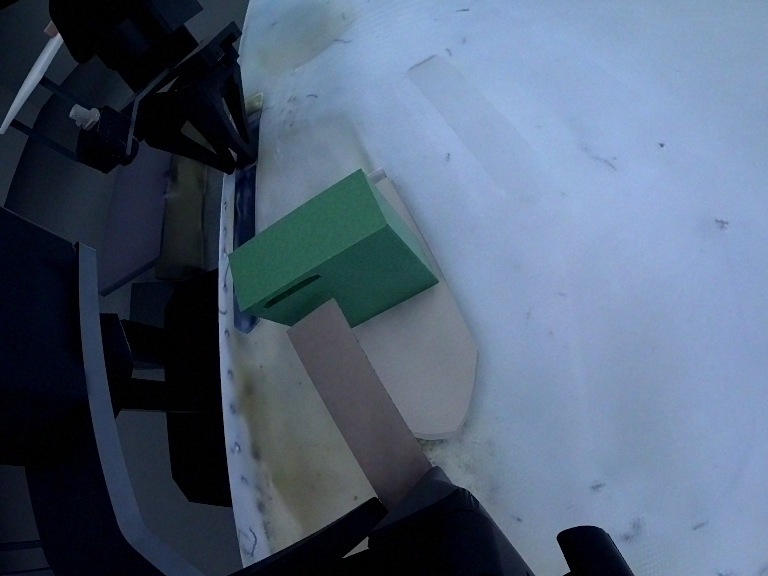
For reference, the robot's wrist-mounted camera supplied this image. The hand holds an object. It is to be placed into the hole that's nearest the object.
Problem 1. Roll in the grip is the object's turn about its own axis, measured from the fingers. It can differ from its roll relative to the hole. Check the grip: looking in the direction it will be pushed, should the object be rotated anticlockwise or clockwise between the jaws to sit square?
It should be rotated clockwise between the jaws.
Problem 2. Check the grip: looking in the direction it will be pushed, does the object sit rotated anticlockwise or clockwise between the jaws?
It sits rotated anticlockwise between the jaws.
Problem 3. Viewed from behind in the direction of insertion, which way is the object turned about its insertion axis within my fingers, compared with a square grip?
Anticlockwise
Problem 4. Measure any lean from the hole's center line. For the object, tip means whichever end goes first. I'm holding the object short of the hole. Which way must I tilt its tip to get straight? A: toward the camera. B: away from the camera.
B
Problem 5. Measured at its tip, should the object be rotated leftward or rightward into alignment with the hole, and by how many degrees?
Rightward, 9°
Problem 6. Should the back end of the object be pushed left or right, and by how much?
Left, 9°
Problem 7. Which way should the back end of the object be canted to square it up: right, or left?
It should be canted left.
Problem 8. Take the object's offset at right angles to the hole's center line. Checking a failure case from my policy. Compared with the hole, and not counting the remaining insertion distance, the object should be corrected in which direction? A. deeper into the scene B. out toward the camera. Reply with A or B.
B
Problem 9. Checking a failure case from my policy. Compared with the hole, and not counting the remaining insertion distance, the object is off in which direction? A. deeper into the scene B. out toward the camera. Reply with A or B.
A
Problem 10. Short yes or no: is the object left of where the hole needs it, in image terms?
No
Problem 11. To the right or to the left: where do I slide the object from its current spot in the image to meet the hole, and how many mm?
To the left, 4 mm
